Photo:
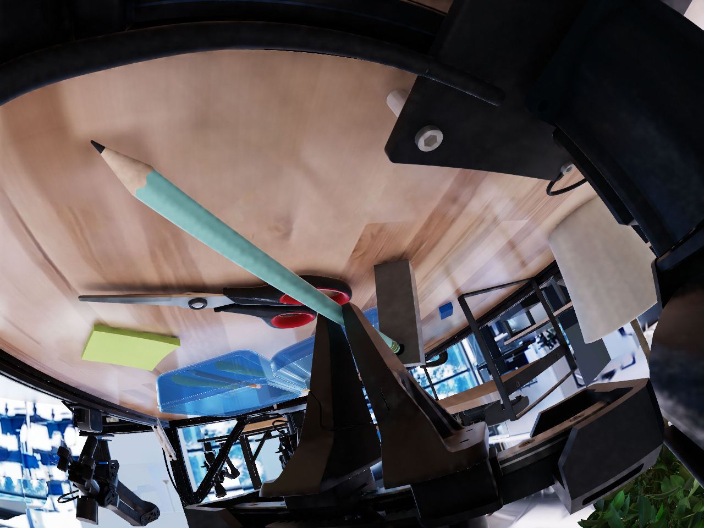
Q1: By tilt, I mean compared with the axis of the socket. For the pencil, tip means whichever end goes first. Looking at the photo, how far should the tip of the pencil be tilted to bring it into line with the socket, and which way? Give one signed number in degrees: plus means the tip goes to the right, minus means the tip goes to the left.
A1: -5°
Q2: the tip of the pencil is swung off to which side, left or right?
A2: right
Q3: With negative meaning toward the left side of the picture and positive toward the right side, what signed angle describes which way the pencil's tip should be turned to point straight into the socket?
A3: -5°
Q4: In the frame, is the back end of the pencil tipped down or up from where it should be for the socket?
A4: up
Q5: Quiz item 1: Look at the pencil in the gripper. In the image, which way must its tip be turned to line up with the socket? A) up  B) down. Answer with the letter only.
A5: A
